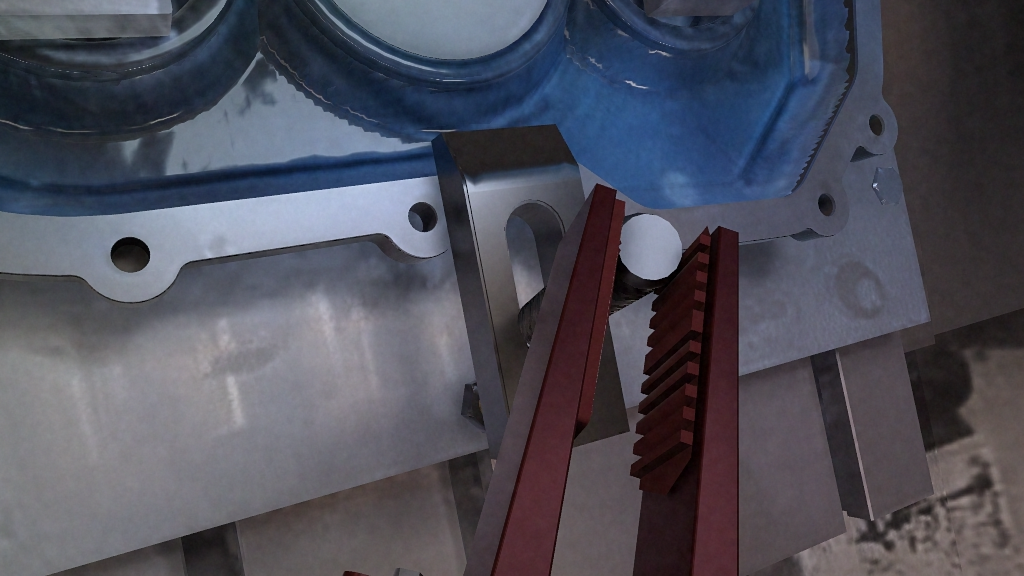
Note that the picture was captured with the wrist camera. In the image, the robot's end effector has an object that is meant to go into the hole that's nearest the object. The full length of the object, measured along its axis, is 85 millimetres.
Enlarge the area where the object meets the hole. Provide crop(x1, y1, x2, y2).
crop(240, 150, 660, 570)
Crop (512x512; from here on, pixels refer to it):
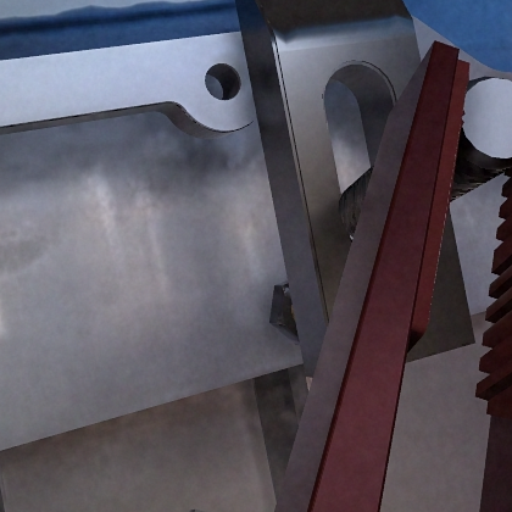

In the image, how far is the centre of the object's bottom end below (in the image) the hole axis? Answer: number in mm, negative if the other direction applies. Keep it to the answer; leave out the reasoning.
11.1

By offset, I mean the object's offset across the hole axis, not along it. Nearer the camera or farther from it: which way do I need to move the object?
Farther from it.

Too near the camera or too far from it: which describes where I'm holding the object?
Too near the camera.

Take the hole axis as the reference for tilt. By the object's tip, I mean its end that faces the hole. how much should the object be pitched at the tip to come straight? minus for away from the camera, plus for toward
+13°

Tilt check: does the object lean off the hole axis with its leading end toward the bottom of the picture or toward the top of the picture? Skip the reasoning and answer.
down

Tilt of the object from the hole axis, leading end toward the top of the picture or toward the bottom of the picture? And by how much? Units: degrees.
down, 8°

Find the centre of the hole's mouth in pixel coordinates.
(371, 163)

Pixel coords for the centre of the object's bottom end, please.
(368, 211)

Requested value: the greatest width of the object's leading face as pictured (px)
64 px

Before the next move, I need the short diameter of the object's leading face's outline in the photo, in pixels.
60 px

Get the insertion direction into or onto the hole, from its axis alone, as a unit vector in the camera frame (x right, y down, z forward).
[-0.43, 0.11, 0.90]

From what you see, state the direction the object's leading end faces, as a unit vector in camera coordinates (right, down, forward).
[-0.20, 0.21, 0.96]

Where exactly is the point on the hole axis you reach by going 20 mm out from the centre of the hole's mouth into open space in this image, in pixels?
(412, 152)

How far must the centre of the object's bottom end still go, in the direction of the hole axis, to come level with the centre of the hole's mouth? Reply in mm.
7.6 mm

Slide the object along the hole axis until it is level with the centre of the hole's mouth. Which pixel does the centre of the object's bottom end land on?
(354, 213)

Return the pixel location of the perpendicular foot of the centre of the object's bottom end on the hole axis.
(386, 159)
